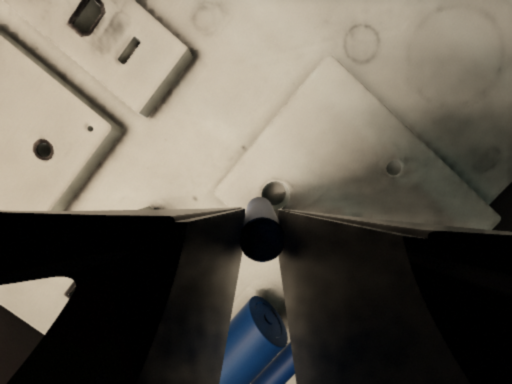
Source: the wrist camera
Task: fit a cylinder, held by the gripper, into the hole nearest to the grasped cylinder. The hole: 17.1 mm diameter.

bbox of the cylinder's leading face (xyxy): [246, 196, 272, 221]
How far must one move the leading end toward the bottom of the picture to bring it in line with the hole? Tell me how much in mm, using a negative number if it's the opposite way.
-8.4
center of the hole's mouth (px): (275, 195)
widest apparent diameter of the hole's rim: 28 px
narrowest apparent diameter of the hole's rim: 27 px
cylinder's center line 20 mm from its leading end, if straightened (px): (260, 217)
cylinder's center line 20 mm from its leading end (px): (260, 217)
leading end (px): (259, 209)
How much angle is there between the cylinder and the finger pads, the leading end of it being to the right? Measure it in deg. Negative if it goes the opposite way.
-1
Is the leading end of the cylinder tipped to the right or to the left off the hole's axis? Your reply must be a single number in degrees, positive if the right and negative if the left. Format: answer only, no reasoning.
1
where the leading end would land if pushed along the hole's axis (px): (259, 208)
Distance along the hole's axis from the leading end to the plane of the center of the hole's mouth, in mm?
Can't tell exactly when looking along the axis: about 0 to 7 mm. A look from the side would help.
